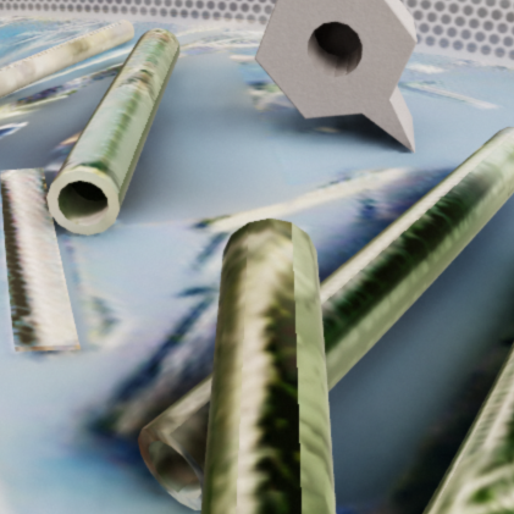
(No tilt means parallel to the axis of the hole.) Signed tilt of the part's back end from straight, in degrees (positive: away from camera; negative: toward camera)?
+3°
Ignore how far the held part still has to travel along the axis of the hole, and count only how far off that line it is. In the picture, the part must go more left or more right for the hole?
More right
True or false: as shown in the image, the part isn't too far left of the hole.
False
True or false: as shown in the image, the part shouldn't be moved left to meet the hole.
True
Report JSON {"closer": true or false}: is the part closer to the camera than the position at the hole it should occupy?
{"closer": false}
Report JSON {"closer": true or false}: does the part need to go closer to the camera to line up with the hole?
{"closer": true}
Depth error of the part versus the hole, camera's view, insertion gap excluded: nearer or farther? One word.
farther
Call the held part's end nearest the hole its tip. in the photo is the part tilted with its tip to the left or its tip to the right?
left
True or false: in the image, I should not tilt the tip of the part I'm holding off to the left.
True
